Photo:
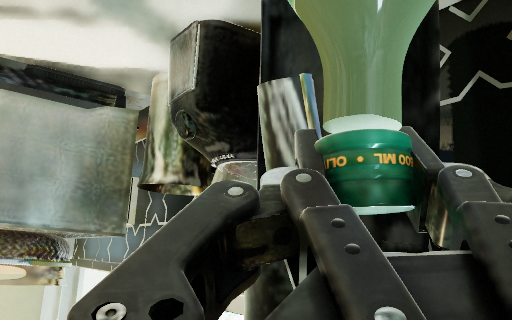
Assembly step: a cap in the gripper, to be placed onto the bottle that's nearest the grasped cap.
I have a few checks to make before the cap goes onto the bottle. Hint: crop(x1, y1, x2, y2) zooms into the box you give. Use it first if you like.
crop(320, 60, 480, 220)
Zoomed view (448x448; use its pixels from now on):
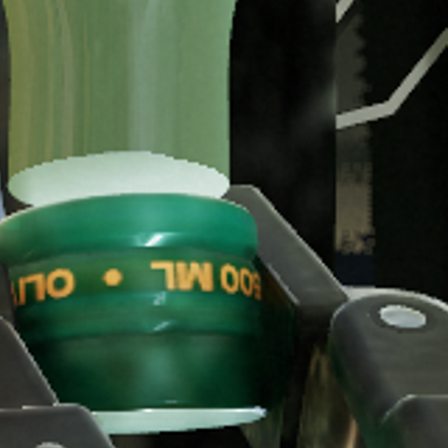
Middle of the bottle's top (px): [116, 187]
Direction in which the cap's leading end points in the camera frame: [-0.02, -0.98, 0.20]
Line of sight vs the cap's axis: 77 degrees
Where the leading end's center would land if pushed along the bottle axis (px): [115, 188]
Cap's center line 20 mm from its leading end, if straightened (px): [113, 395]
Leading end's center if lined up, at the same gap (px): [116, 224]
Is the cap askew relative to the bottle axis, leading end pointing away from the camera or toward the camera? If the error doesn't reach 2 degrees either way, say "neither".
neither
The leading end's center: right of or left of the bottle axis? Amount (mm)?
Left, 0.1 mm
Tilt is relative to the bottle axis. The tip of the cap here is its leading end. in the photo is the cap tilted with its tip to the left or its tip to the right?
left
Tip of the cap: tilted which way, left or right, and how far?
4° to the left
